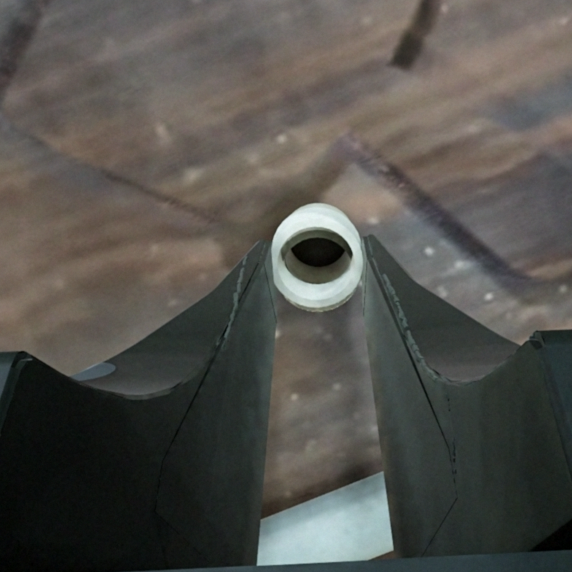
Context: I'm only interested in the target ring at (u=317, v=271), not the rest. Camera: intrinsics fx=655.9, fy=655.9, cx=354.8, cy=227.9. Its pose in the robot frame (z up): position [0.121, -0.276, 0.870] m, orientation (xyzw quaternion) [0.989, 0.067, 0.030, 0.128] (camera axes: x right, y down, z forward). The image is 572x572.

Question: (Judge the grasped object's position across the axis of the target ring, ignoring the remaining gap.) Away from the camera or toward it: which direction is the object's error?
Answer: Toward the camera.
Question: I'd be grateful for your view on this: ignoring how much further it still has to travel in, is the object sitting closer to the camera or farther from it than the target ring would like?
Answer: closer
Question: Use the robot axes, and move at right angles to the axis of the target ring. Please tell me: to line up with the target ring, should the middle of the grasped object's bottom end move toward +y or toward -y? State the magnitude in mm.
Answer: 6 mm -y
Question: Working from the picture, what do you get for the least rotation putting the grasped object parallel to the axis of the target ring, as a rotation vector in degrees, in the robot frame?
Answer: [0, 0, 0]
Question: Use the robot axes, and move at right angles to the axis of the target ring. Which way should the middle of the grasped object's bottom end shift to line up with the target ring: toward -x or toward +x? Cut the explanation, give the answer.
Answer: +x
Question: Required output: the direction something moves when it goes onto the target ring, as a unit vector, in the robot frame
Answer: [0.00, 0.00, -1.00]
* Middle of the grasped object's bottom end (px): (317, 250)
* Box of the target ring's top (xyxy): [273, 229, 360, 311]
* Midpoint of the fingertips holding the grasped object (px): (315, 231)
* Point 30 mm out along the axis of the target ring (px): (315, 319)
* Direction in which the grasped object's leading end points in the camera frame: [-0.04, -0.26, 0.96]
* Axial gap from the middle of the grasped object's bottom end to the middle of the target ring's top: 2 mm
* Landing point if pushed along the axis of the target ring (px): (317, 247)
